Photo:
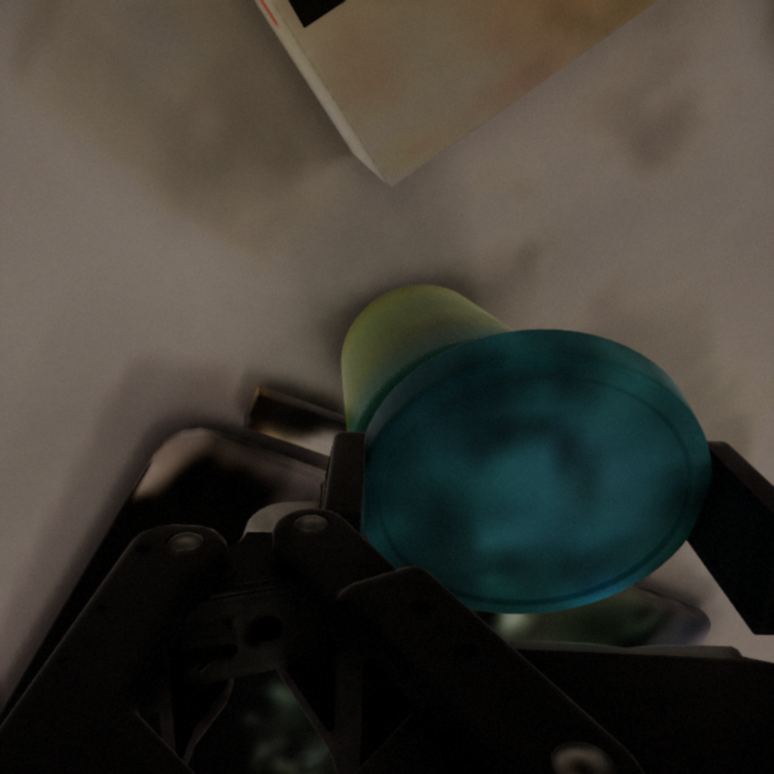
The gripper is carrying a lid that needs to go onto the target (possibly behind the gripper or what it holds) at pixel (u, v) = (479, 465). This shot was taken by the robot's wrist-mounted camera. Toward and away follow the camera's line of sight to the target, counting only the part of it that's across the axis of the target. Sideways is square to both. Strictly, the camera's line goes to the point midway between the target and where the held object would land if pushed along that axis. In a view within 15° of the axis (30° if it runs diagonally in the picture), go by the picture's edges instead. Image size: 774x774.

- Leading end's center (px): (525, 471)
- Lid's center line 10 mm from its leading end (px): (532, 504)
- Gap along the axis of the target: 24.0 mm
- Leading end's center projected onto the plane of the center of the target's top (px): (492, 422)

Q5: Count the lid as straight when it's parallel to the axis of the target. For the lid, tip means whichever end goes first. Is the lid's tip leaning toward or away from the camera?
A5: It's leaning toward the camera.

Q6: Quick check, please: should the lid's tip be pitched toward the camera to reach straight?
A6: No

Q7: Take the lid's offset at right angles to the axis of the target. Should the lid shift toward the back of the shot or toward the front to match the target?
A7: Toward the back

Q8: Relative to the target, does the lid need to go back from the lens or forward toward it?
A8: Back from the lens, 8.9 mm.

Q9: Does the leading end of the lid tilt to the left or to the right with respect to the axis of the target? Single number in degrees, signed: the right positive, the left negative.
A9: 15
